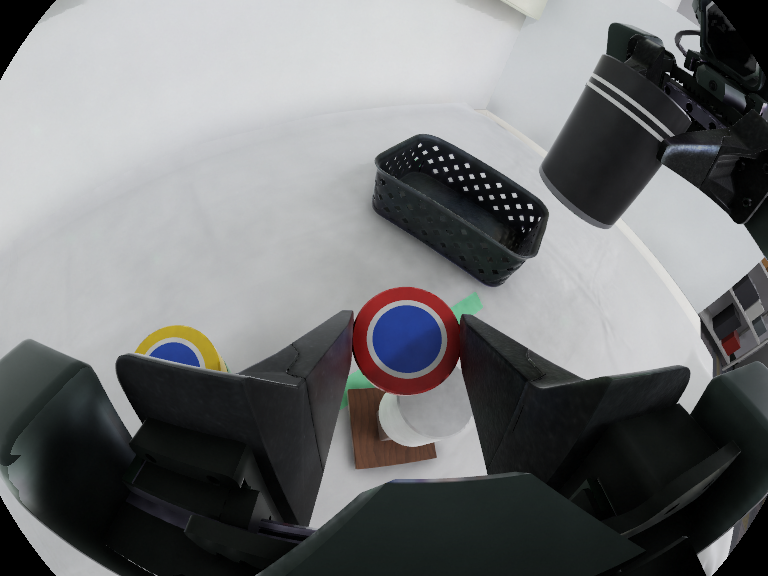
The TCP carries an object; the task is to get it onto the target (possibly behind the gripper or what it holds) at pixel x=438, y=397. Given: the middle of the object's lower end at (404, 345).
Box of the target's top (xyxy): [397, 357, 476, 439]
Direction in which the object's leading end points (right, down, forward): [-0.01, 0.38, 0.93]
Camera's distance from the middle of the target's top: 14.4 cm
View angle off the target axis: 26°
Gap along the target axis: 0.0229 m
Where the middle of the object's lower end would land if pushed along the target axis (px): (390, 364)

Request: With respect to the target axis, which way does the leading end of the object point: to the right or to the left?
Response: Right

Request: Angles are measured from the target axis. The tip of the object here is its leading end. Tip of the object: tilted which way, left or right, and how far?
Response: 11° to the right

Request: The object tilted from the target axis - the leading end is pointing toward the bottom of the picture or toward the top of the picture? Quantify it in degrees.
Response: Up, 12°

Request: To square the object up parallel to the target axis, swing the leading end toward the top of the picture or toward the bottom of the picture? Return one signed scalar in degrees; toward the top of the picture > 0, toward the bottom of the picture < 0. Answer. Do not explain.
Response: -12

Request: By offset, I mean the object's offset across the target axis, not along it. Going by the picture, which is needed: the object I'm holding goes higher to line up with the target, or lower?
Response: lower

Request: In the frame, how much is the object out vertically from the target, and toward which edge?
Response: 15.2 mm, toward the top edge
